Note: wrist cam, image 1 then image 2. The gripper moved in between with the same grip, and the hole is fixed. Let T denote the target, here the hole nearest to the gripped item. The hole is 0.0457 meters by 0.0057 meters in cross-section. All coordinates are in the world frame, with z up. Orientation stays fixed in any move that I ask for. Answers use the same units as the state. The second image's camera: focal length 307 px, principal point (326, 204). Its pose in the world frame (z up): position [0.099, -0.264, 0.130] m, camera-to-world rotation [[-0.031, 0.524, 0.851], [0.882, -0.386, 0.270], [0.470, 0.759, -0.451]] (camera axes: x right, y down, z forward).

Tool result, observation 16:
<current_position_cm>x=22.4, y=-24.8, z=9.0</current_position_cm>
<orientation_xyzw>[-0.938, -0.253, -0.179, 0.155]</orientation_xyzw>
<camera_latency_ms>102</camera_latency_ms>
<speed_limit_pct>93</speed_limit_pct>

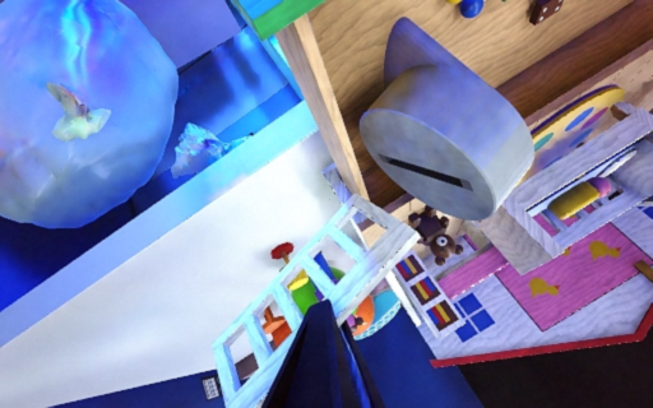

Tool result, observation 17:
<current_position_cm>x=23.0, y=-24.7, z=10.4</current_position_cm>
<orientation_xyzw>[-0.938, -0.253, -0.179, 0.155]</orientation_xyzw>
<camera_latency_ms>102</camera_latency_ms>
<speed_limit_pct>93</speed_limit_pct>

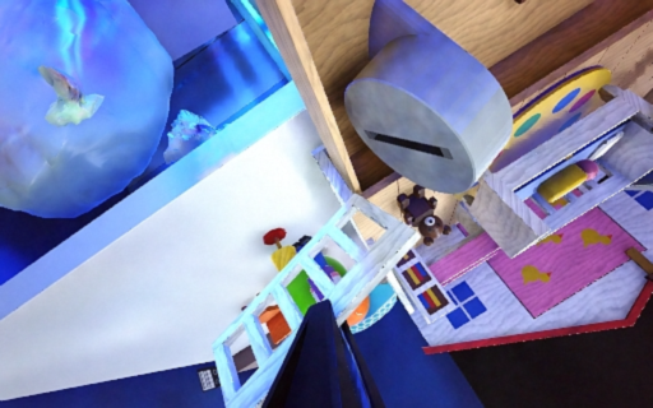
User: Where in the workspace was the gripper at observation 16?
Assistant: x=22.4, y=-24.8, z=9.0
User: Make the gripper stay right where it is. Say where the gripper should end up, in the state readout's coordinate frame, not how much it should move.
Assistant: x=23.0, y=-24.7, z=10.4
